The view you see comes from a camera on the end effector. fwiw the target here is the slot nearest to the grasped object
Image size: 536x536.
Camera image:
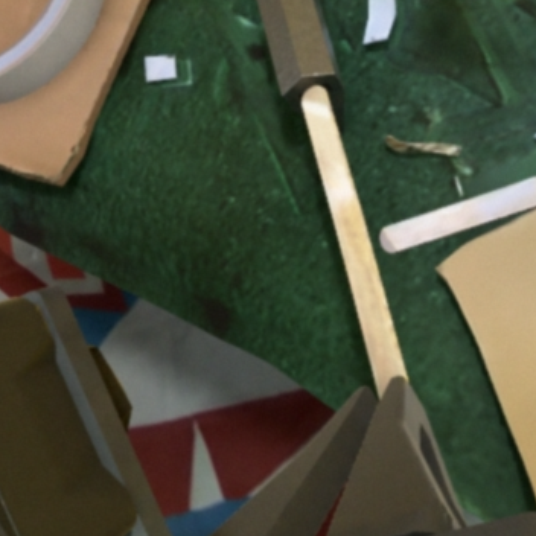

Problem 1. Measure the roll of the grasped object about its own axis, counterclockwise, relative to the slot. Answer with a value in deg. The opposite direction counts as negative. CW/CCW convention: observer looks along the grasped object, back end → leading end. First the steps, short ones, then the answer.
Across its leading end, its midline runs from (303, 95) to (320, 83)
Matched to the slot, that would run from (301, 93) to (322, 84)
So it's rolled about 19° counterclockwise
Answer: 19
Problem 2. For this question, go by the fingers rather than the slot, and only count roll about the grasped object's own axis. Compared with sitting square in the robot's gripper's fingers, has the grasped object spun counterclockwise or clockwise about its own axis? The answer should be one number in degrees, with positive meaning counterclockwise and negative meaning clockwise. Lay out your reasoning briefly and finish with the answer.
Across its leading end, its midline runs from (303, 95) to (320, 83)
Square in the fingers, that would run from (301, 94) to (321, 84)
So it's rolled about 13° counterclockwise
Answer: 13
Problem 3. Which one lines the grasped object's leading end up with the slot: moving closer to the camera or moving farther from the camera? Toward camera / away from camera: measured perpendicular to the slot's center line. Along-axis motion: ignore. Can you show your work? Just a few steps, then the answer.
Leading end at (311, 89), slot at (313, 93)
Gap along the axis ≈ 2.2 mm
Pushed straight in, it lands at (310, 83)
Its miss has a component of 10.2 px closer to the camera
Scale that way ≈ 1.8 px/mm
Offset = 10.2 / 1.8 = 5.7 mm
Answer: Farther
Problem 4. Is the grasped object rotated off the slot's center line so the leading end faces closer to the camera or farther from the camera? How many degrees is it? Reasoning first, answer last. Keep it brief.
Leading end at (311, 89)
50 mm back along its center line: (348, 228)
If it were straight, that would be at (350, 228)
The difference has a component of 0.8 px closer to the camera
At about 1.31 px/mm, that's 0.8 / 1.31 = 0.6 mm
Its back end leans asin(0.6 / 50) = 1° that way, so its leading end points farther from the camera
Answer: 1° farther
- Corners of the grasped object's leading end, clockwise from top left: (301, 94), (318, 82), (322, 84), (305, 96)
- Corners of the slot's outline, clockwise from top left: (295, 96), (327, 83), (332, 89), (300, 103)
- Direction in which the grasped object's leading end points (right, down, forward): [-0.24, -0.91, 0.33]
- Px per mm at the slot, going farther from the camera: 1.8
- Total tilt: 1°
